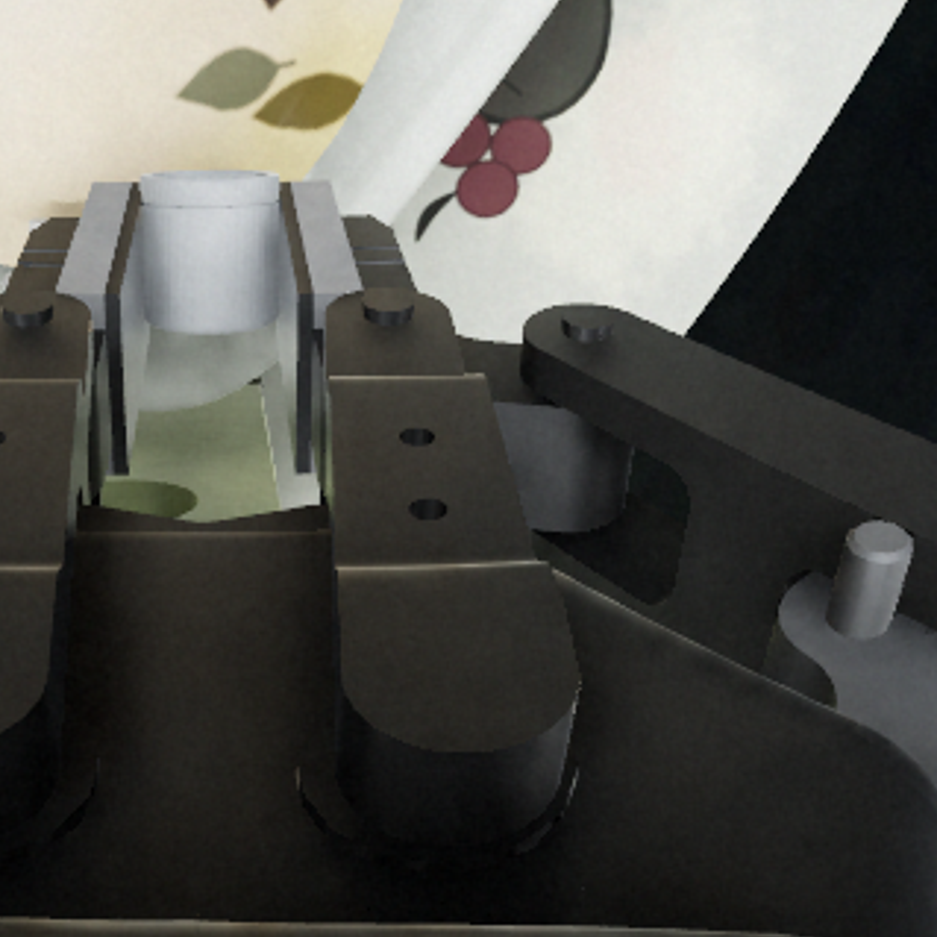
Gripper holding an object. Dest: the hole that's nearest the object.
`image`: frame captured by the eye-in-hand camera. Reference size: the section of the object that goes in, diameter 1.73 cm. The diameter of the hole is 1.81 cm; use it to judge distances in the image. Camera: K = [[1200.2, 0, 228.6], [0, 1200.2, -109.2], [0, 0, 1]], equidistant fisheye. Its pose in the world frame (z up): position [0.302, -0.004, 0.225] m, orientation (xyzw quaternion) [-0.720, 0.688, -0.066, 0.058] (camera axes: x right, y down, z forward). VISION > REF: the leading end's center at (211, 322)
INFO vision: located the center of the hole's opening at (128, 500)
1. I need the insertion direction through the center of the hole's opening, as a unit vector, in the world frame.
[-1.00, -0.06, 0.00]
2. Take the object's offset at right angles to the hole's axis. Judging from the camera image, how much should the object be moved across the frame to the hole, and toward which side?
11.0 mm toward the left
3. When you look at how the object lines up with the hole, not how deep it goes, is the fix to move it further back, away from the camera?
Yes
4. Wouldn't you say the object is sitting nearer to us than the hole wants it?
Yes
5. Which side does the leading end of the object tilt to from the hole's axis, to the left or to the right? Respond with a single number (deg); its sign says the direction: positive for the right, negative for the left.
0
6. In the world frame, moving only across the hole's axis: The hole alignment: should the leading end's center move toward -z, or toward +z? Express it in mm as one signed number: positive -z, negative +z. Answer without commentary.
3.6
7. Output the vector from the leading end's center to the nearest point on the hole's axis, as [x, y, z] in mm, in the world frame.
[-0.6, 11.1, -3.6]
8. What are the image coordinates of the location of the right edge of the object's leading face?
(279, 321)
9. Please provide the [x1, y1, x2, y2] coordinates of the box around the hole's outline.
[59, 480, 198, 523]
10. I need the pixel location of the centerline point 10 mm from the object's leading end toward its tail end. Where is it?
(210, 245)
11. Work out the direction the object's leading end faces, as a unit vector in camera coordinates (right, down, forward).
[0.01, 0.99, -0.16]
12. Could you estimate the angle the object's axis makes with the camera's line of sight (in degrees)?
79°
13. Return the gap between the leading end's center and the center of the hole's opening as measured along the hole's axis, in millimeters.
25.2 mm
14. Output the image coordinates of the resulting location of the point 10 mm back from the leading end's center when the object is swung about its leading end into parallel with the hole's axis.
(210, 245)
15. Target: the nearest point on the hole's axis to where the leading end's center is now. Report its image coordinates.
(124, 317)
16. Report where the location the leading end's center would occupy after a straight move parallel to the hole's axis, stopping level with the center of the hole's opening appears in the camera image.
(214, 509)
